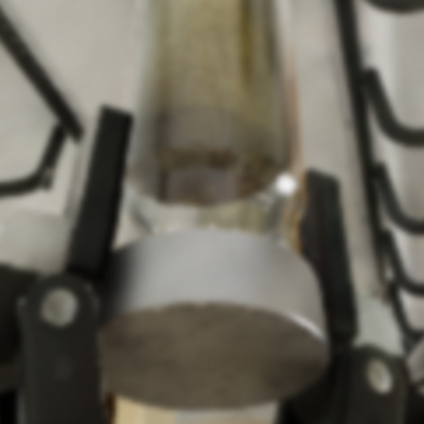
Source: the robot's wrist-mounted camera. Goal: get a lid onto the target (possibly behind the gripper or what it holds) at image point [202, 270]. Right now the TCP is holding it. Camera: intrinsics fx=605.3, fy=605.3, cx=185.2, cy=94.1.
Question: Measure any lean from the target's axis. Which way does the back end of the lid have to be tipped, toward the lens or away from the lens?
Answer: Away from the lens
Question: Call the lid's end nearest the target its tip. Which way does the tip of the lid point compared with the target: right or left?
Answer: Left
